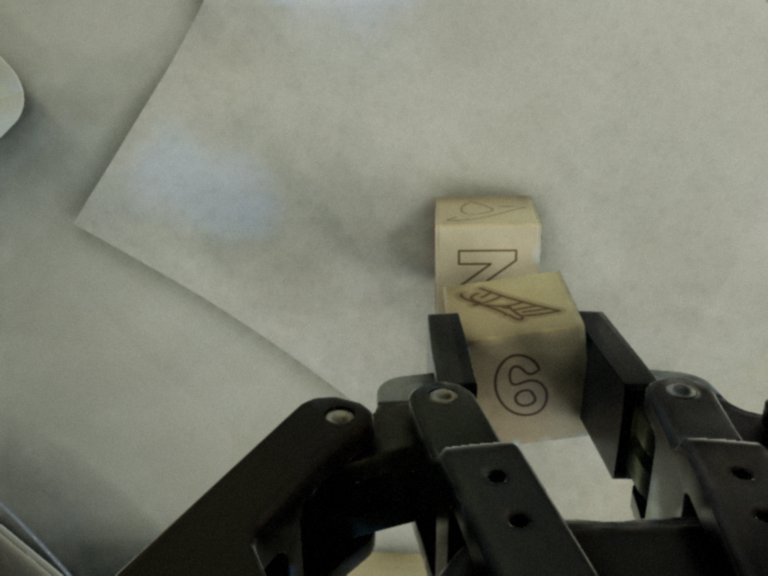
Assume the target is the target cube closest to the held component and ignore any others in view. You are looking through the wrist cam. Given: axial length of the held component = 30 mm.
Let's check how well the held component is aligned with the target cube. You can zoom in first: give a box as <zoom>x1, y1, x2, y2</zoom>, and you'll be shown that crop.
<zoom>320, 100, 610, 390</zoom>
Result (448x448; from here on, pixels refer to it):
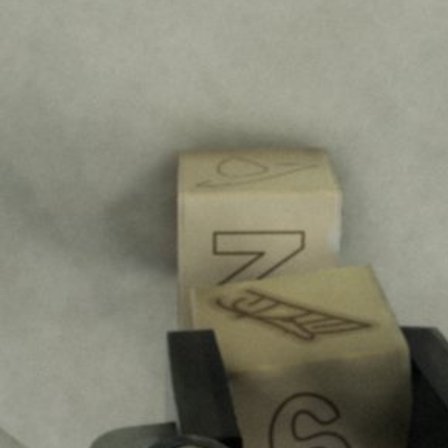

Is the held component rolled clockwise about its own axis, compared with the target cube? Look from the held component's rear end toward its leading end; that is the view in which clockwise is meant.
no

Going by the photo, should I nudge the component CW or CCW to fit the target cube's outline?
Nudge it 8° CW.

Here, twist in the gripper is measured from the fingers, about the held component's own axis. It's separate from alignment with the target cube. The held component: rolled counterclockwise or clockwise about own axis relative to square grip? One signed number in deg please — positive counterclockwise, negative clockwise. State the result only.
10

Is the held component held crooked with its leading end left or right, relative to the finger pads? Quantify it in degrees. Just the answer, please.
right, 3°

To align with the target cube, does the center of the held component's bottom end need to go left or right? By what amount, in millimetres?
left, 2.6 mm

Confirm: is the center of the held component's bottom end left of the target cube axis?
no

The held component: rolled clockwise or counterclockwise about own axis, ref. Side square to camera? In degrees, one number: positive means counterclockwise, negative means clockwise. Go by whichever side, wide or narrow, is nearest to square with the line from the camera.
-6

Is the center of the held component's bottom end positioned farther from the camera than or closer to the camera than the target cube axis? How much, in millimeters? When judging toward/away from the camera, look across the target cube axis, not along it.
farther, 8.0 mm

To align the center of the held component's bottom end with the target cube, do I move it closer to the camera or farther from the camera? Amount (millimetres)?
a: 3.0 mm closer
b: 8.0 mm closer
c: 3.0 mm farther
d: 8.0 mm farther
b

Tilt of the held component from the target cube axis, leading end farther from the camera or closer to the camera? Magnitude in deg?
closer, 2°

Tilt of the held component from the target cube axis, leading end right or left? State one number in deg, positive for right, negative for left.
-2

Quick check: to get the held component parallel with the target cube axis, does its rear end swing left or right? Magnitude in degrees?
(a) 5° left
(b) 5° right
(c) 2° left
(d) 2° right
c

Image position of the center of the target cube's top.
x=258, y=268

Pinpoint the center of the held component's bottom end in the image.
x=287, y=353

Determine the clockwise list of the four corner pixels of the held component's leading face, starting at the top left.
x=188, y=288, x=369, y=261, x=381, y=415, x=212, y=438

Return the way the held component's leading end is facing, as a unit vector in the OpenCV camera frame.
[0.04, -0.42, 0.91]

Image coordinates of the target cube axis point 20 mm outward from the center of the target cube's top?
x=264, y=313

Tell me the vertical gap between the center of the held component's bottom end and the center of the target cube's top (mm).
20.3 mm

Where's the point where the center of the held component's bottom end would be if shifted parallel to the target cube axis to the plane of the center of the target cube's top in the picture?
x=278, y=305
